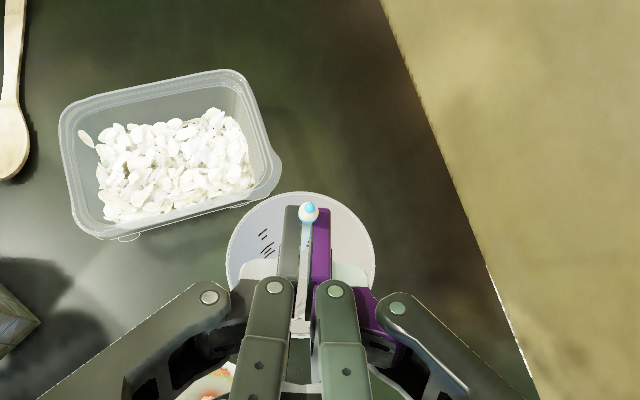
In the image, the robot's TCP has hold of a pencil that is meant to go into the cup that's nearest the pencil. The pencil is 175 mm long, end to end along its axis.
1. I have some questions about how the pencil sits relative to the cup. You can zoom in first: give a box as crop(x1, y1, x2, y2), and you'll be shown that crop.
crop(150, 90, 460, 400)
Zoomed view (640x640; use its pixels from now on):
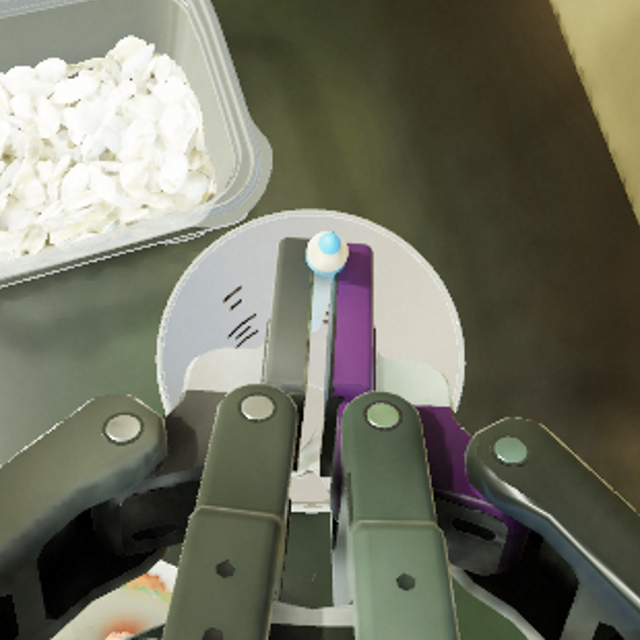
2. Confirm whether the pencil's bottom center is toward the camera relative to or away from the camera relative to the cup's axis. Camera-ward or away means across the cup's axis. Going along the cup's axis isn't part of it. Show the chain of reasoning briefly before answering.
Bottom at [310, 322], cup at [312, 352]
Gap along the axis ≈ 0.6 mm
Pushed straight in, it lands at [310, 322]
Its miss has a component of 28.9 px away from the camera
Scale that way ≈ 3.04 px/mm
Offset = 28.9 / 3.04 = 9.5 mm
Answer: away
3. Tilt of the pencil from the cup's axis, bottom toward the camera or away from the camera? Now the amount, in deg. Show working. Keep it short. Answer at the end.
Bottom at [310, 322]
50 mm back along its center line: [313, 308]
If it were straight, that would be at [316, 272]
The difference has a component of 34.8 px toward the camera
At about 3.47 px/mm, that's 34.8 / 3.47 = 10.0 mm
Its back end leans asin(10.0 / 50) = 12° that way, so its bottom points away from the camera
Answer: away, 12°
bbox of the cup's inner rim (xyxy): [164, 215, 458, 504]
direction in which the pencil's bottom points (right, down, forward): [-0.06, 0.16, 0.98]
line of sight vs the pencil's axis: 4°
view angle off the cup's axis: 14°
